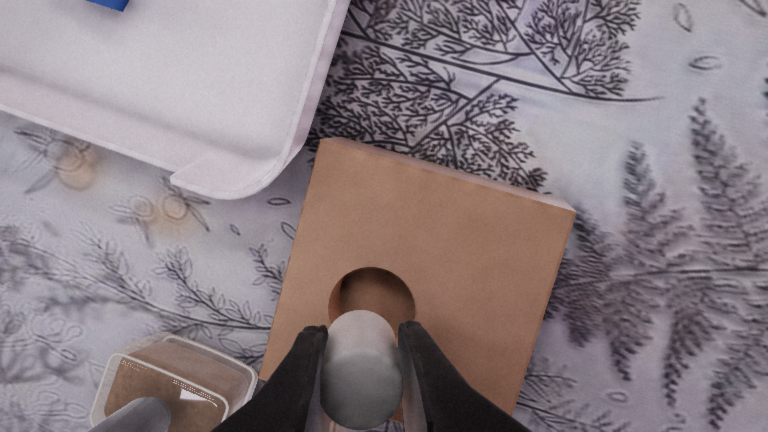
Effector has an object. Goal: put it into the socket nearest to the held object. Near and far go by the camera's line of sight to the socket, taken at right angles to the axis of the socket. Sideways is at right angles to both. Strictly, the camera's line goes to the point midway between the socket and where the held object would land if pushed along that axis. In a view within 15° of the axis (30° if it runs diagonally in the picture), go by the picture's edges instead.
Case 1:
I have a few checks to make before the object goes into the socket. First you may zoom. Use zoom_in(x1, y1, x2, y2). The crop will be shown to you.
zoom_in(270, 190, 500, 420)
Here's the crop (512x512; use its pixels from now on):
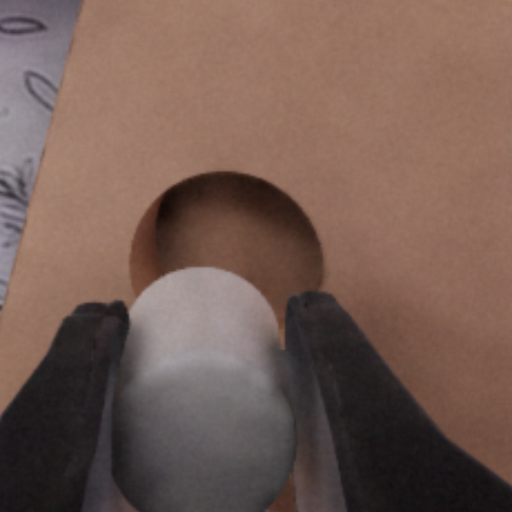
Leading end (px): (201, 344)
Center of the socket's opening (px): (226, 268)
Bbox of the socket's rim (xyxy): [129, 171, 323, 363]
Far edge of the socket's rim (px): (180, 350)
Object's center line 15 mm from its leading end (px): (201, 392)
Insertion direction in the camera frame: [0.13, -0.12, 0.98]
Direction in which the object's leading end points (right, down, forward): [-0.03, -0.10, 0.99]
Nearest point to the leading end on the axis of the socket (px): (199, 313)
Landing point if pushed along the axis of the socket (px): (227, 295)
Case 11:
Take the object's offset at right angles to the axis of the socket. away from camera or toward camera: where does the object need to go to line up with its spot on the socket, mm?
toward camera, 2.5 mm
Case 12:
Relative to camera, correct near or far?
Near
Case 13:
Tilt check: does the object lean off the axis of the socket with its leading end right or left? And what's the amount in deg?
7 deg left
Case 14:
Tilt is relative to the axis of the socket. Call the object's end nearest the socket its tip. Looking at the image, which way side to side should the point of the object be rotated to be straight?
Right
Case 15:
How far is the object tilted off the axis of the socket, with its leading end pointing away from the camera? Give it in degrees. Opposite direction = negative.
5
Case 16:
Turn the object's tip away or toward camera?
toward
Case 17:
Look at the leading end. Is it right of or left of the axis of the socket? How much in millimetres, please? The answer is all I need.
1.5 mm right
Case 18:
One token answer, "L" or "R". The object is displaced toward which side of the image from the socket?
R
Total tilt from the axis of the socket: 9 deg
